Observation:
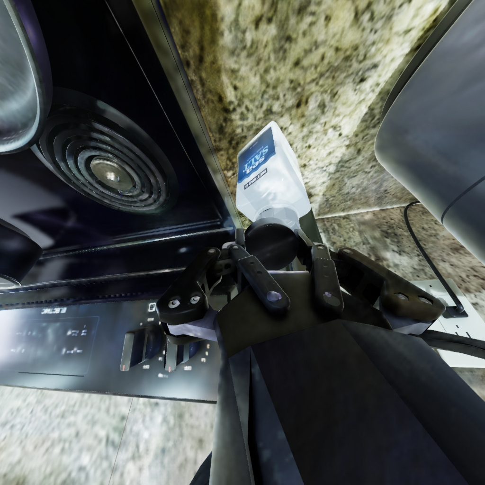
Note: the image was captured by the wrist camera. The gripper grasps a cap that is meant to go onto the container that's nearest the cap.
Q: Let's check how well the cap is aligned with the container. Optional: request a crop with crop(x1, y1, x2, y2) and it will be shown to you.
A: crop(190, 170, 320, 300)
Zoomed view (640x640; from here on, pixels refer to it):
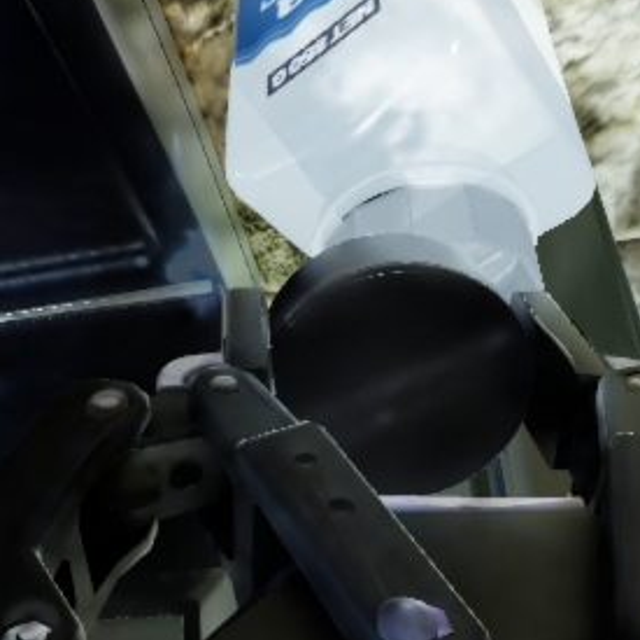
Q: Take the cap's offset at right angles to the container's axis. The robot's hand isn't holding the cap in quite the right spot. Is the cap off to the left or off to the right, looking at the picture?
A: It's off to the left.
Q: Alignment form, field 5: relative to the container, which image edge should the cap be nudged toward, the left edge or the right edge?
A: Right edge
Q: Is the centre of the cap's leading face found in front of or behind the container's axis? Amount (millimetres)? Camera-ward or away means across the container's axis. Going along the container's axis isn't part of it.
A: in front, 5 mm
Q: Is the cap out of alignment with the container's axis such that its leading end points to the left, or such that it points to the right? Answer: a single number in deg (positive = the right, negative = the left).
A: -6.6
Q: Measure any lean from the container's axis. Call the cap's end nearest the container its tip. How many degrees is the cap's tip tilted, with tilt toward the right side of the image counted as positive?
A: -6.6°
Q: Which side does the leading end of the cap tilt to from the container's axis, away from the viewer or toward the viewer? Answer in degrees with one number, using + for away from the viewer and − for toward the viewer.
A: 26.8
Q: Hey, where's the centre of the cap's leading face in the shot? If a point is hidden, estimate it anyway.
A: [382, 350]
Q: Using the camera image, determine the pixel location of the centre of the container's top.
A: [431, 309]
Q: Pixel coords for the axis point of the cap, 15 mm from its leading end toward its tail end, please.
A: [394, 387]
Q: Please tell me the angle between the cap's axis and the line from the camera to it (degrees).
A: 30.9°
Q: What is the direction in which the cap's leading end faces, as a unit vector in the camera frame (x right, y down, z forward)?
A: [-0.01, -0.50, 0.87]
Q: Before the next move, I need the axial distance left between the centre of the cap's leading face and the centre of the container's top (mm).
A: 13 mm
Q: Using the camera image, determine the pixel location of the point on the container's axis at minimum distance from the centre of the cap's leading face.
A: [438, 355]
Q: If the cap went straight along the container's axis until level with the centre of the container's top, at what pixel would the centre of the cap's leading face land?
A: [378, 303]
